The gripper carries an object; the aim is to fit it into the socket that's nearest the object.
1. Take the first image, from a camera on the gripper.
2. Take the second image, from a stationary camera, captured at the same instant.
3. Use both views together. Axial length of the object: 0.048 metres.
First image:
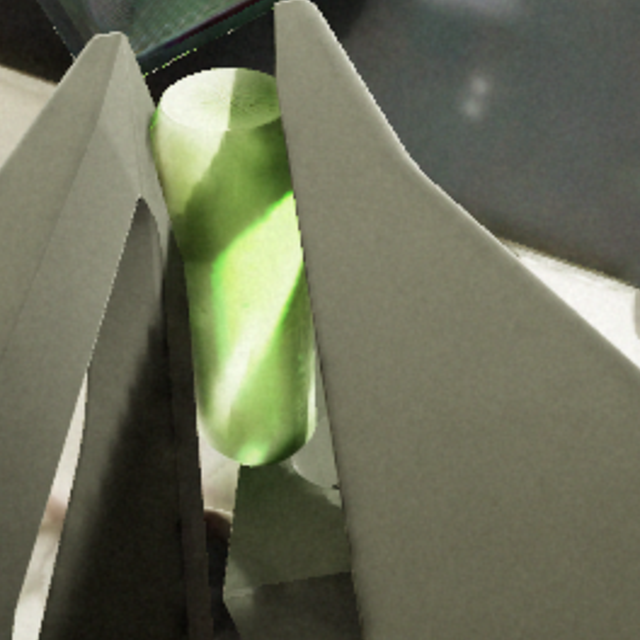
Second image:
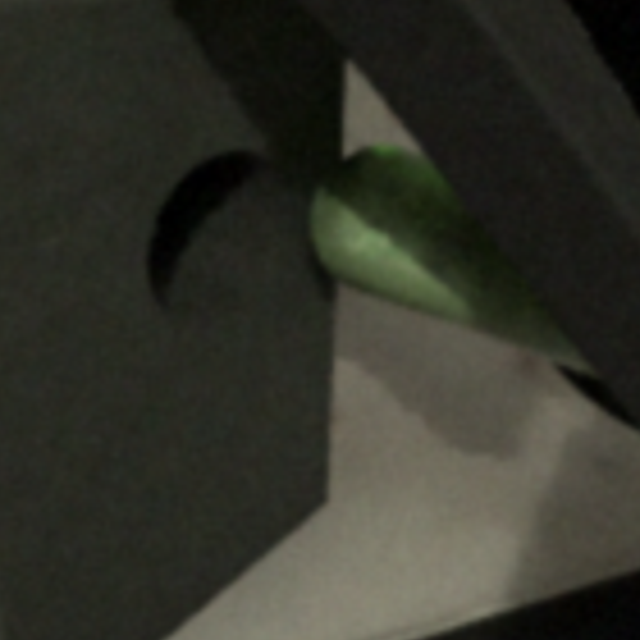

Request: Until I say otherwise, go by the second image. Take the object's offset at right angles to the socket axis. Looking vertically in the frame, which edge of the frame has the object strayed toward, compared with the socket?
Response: The top edge

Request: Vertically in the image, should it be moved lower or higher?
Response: Lower

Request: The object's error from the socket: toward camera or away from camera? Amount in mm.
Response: Away from camera, 9.4 mm.

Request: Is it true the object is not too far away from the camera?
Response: No

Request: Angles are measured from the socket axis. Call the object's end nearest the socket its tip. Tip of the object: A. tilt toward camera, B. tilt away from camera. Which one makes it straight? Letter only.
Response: A

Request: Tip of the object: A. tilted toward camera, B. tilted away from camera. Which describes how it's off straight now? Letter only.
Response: B
